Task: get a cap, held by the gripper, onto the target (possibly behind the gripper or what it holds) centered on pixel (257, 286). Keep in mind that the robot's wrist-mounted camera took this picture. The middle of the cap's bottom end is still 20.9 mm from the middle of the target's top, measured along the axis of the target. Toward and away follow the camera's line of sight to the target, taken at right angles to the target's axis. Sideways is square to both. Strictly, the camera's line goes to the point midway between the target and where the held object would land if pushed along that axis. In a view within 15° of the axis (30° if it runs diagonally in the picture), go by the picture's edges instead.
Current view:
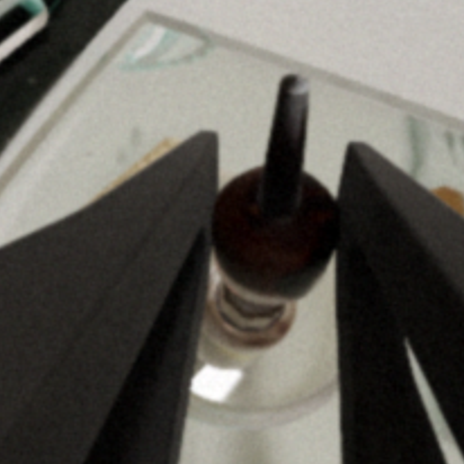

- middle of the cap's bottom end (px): (270, 255)
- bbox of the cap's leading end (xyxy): [214, 208, 327, 307]
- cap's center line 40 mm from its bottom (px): (292, 98)
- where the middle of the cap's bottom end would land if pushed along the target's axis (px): (255, 286)

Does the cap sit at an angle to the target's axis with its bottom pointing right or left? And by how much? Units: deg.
right, 7.2°

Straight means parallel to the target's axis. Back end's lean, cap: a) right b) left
b

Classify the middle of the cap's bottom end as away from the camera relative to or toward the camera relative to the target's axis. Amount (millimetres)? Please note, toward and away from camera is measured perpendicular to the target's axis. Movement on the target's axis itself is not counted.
0 mm

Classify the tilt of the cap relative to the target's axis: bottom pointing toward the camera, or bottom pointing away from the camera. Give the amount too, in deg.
toward, 2.5°

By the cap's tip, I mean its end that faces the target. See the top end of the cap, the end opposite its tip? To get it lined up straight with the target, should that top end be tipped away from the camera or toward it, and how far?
Toward the camera, 2.5 degrees.
